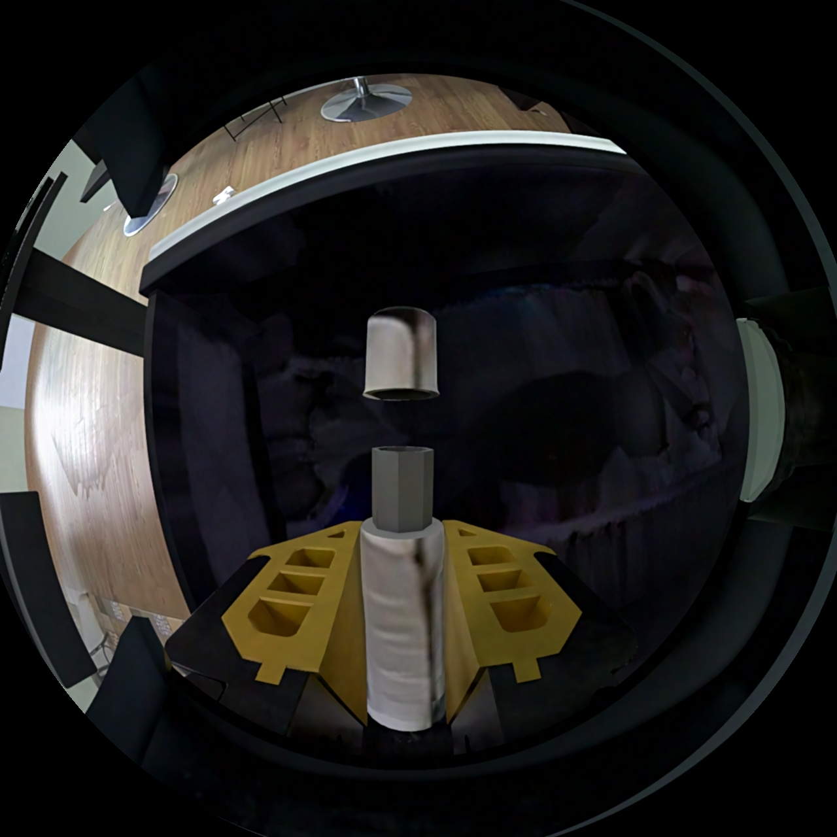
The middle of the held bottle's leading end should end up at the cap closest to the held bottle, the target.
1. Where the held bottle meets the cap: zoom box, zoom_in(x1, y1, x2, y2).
zoom_in(250, 280, 600, 630)
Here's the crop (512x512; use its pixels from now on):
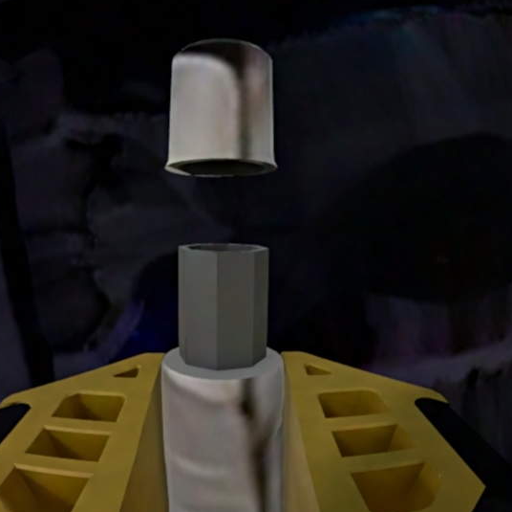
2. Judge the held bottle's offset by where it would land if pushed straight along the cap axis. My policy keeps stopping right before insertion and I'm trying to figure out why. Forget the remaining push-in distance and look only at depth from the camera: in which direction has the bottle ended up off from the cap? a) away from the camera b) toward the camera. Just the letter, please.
b
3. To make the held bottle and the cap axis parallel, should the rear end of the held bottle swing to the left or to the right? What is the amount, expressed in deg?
0°
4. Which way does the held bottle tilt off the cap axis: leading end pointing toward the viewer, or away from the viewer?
toward
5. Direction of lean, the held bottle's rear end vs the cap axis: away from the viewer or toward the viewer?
away
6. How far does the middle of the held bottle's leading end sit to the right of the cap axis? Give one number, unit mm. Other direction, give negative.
0
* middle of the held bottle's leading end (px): [223, 247]
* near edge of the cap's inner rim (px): [221, 160]
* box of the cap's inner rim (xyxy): [176, 160, 265, 175]
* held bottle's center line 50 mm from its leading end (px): [224, 473]
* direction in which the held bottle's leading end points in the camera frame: [0.01, -1.00, 0.01]
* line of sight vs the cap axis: 81°
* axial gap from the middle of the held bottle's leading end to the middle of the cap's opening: 16 mm
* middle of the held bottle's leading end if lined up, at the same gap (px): [221, 246]
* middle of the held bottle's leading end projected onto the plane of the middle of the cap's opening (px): [223, 162]
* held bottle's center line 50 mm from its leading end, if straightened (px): [226, 482]
